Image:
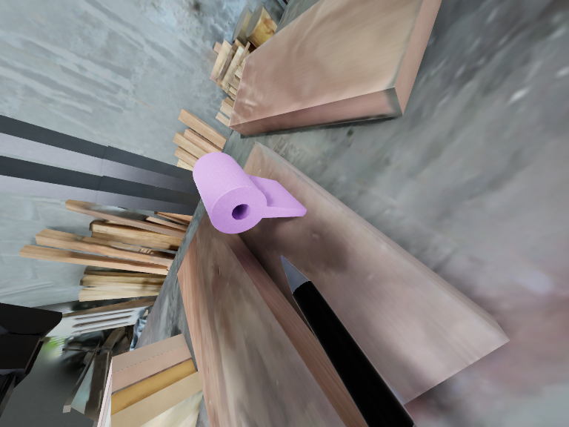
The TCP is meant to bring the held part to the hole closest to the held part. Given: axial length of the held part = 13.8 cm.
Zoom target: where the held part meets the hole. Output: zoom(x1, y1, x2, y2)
zoom(210, 180, 370, 340)
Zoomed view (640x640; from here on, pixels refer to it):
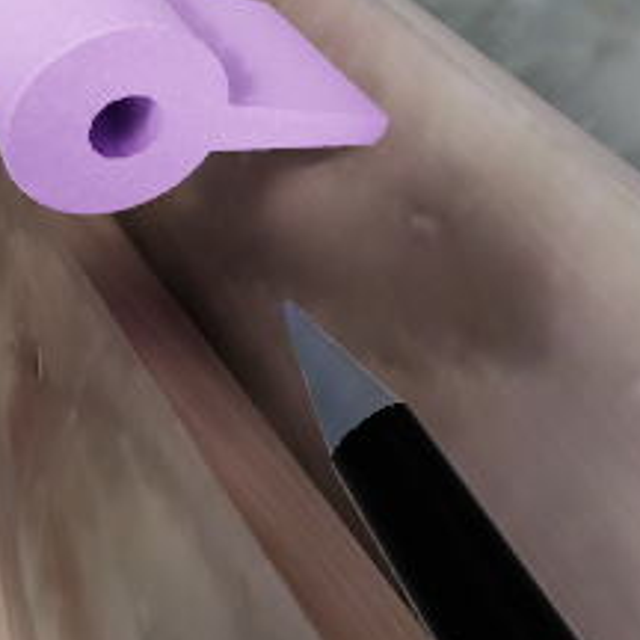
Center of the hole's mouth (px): [127, 127]
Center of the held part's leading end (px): [284, 304]
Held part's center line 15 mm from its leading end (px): [379, 447]
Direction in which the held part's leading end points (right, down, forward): [-0.49, -0.56, 0.66]
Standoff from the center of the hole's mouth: 0.0286 m
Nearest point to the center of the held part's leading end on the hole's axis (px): [246, 317]
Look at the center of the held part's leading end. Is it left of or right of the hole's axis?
Right
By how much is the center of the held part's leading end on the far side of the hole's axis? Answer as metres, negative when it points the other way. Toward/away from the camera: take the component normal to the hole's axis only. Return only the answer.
0.0021
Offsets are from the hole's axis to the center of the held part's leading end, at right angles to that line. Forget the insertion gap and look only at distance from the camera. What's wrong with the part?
Too far from the camera.
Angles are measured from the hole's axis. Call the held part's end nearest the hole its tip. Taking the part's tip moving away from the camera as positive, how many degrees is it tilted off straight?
4°
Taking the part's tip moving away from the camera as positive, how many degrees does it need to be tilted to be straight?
-4°
